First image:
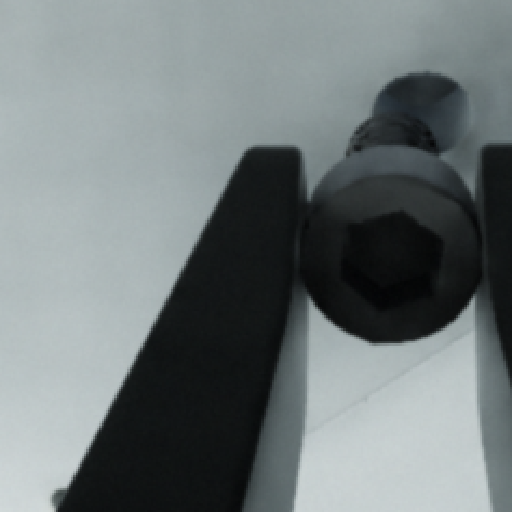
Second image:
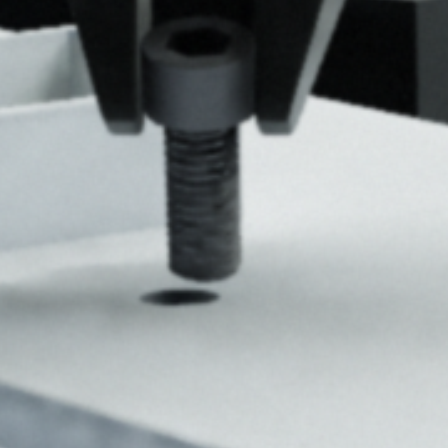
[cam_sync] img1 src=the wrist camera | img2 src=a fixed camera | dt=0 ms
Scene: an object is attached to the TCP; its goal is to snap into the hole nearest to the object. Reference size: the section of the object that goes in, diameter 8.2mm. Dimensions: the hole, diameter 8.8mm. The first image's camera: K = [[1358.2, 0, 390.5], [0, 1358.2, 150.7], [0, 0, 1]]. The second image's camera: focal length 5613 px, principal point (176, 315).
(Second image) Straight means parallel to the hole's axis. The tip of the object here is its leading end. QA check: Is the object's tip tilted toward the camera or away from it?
The tip is tilted 18° away from the camera.
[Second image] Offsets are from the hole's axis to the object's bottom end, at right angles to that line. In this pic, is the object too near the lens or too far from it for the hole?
Too far
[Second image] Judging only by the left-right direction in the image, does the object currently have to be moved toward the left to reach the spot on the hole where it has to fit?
Yes
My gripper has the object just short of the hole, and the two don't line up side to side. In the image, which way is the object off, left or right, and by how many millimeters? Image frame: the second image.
Right, 3.0 mm
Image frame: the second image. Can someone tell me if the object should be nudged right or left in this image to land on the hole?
It should be nudged left.
